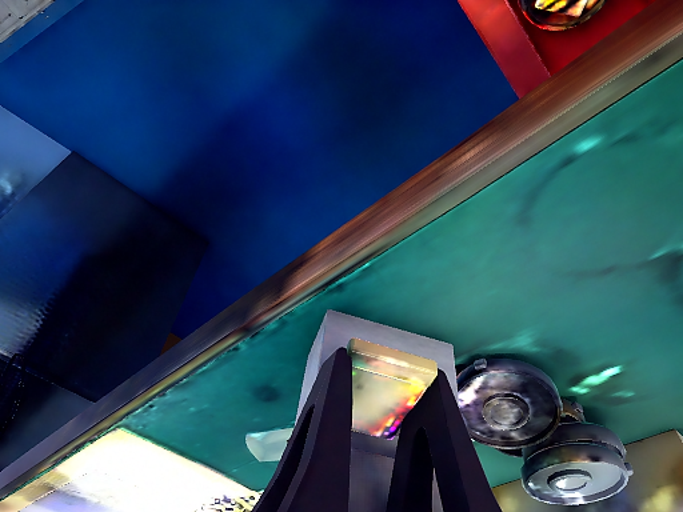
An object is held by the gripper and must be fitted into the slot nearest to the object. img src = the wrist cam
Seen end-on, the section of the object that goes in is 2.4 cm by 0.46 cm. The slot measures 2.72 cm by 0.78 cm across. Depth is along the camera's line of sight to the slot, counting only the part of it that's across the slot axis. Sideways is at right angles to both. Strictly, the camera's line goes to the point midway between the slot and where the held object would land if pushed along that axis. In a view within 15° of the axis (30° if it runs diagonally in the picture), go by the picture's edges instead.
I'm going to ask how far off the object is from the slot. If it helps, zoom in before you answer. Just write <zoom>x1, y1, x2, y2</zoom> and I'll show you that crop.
<zoom>220, 252, 480, 512</zoom>
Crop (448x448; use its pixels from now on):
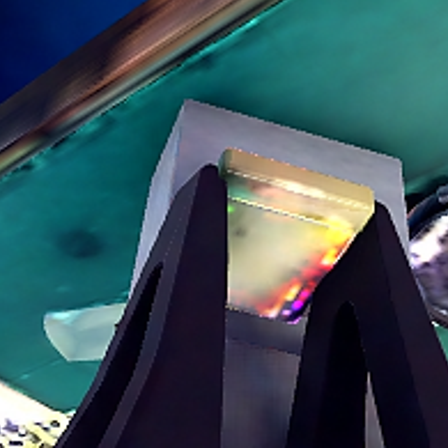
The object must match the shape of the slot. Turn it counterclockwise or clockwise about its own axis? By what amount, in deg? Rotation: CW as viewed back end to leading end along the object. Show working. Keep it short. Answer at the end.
Across its leading end, its midline runs from (165,281) to (296,316)
Matched to the slot, that would run from (165,281) to (296,315)
So it's rolled about 0°
So: 0°
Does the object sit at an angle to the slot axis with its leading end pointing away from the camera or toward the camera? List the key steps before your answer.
Leading end at (231,298)
30 mm back along its center line: (293,190)
If it were straight, that would be at (292,199)
The difference has a component of 7.9 px away from the camera
At about 4.97 px/mm, that's 7.9 / 4.97 = 1.6 mm
Its back end leans asin(1.6 / 30) = 3° that way, so its leading end points toward the camera
So: Toward
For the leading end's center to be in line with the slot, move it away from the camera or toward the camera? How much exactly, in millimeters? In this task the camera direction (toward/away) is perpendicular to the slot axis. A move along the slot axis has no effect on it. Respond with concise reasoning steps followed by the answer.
Leading end at (231,298), slot at (278,330)
Gap along the axis ≈ 11.6 mm
Pushed straight in, it lands at (212,330)
Its miss has a component of 41.3 px toward the camera
Scale that way ≈ 4.74 px/mm
Offset = 41.3 / 4.74 = 8.7 mm
So: Away, 8.7 mm
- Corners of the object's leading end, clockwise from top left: (167,270), (296,304), (296,327), (163,293)
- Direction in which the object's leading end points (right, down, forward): [-0.29, 0.76, 0.58]
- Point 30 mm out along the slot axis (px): (340,243)
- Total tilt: 3°
